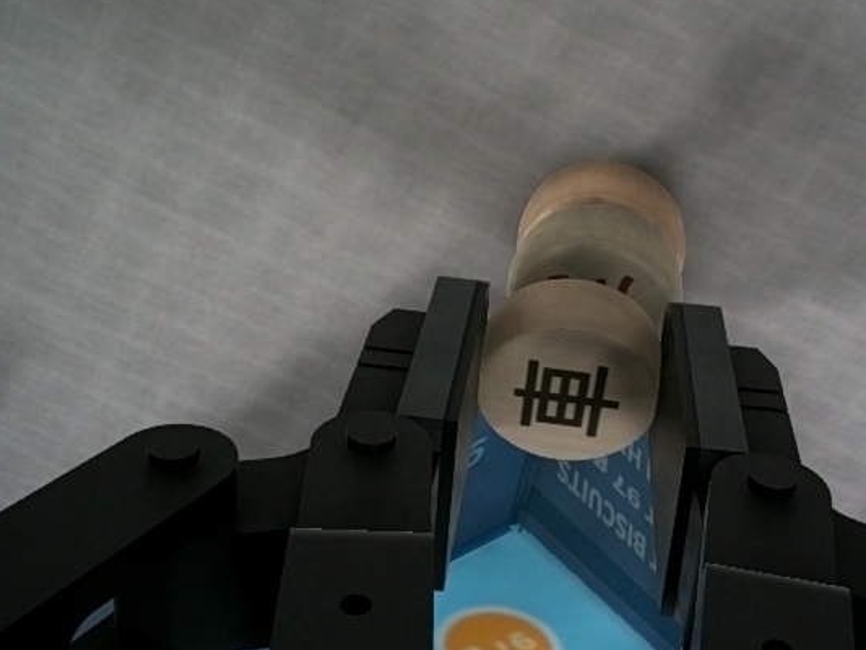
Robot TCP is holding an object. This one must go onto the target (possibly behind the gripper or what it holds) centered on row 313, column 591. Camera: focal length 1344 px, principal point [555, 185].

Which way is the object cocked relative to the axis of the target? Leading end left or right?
Left

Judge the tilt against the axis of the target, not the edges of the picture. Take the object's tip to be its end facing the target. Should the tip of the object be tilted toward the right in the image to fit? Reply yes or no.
yes

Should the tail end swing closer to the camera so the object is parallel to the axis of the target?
Yes

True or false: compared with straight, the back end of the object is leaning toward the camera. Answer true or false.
false

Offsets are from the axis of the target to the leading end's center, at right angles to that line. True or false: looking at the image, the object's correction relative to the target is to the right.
True

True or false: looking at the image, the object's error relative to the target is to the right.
False
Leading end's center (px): [571, 344]
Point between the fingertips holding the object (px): [570, 380]
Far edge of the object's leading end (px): [562, 408]
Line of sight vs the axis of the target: 38.8°
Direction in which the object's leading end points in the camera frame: [0.07, -0.58, 0.81]
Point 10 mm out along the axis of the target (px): [585, 359]
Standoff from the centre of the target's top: 8 mm
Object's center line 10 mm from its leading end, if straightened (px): [564, 393]
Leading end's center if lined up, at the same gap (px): [586, 348]
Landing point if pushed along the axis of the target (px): [577, 309]
